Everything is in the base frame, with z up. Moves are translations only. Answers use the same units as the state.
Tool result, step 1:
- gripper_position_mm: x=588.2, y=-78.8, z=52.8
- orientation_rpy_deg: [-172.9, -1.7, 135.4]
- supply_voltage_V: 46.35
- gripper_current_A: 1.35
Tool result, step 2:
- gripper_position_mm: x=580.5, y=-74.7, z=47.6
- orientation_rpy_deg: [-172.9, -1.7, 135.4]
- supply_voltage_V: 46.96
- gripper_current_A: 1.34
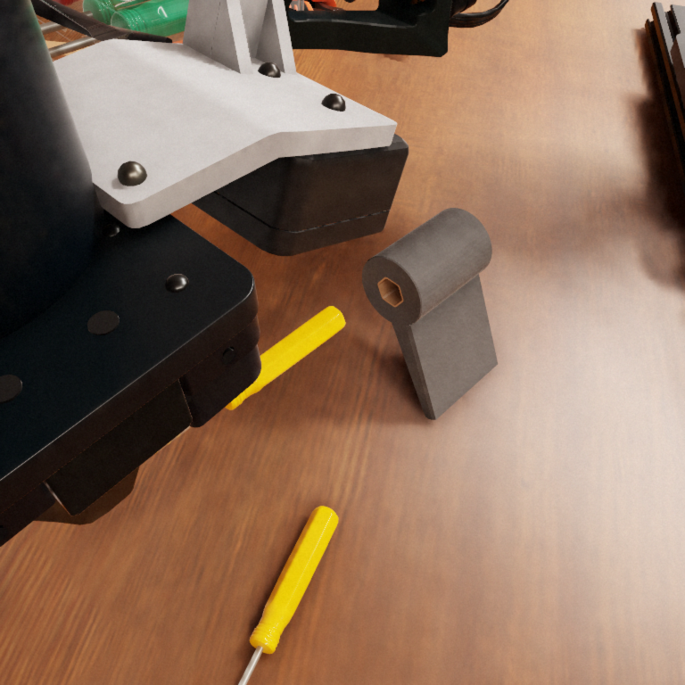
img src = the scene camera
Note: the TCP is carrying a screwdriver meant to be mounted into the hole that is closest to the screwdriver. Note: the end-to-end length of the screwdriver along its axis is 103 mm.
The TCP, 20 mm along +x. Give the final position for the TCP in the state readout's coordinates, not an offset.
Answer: x=600.5, y=-74.7, z=47.6
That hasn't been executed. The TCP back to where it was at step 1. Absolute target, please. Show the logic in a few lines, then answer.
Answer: Now at x=580.5, y=-74.7, z=47.6
Move by x=7.7, y=-4.1, z=5.2
x: 580.5 + 7.7 = 588.2
y: -74.7 - 4.1 = -78.8
z: 47.6 + 5.2 = 52.8
Answer: x=588.2, y=-78.8, z=52.8
